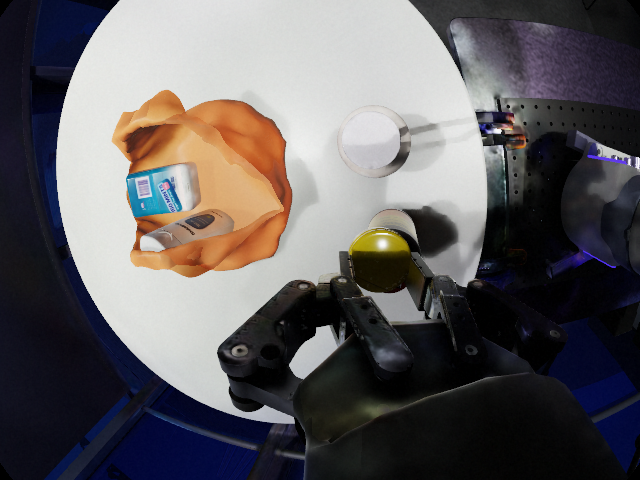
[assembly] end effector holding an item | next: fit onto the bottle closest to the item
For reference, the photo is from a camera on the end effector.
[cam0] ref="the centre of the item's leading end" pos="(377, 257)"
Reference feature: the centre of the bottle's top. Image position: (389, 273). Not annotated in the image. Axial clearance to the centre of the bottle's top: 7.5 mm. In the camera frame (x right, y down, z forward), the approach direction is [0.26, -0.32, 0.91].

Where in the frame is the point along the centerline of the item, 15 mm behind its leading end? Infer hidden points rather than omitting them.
(381, 262)
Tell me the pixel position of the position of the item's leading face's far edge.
(375, 285)
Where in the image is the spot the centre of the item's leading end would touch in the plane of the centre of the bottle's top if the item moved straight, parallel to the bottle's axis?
(378, 252)
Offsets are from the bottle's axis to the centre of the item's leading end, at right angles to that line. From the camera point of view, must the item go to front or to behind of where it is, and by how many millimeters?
To behind, 14.3 mm
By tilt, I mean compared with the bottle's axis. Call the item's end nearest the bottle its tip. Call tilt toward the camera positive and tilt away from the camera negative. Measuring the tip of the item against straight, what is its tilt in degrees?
-10°
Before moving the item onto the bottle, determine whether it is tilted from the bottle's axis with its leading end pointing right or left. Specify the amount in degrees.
left, 11 deg
